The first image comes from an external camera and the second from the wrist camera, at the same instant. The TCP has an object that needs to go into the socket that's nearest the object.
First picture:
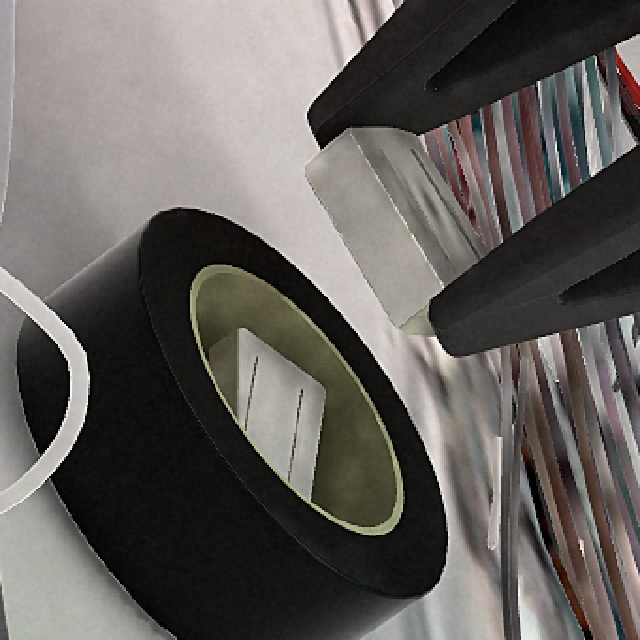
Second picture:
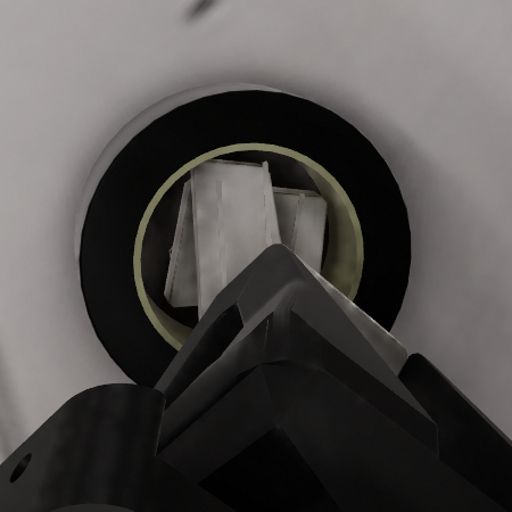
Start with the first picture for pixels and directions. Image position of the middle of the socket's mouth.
(298, 398)
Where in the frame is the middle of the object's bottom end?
(379, 249)
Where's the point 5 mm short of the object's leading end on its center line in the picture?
(409, 225)
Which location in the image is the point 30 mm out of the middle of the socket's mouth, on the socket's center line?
(484, 263)
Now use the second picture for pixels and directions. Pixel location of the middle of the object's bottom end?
(305, 344)
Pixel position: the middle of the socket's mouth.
(251, 259)
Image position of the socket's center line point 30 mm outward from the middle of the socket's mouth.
(286, 299)
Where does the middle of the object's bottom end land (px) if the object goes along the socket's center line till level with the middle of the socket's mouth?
(284, 318)
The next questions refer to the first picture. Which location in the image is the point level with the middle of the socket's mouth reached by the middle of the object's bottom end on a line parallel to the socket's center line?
(277, 325)
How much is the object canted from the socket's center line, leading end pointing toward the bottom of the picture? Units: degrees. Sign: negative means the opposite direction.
2.6
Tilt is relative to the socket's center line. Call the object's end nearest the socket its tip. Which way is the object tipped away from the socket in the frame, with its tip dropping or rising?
dropping
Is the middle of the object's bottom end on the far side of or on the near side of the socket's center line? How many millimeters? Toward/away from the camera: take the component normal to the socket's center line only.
Far side, 8.2 mm
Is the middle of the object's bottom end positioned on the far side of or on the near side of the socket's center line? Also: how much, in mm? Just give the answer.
Far side, 8.2 mm
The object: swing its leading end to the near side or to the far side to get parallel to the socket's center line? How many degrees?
Far side, 1.8°
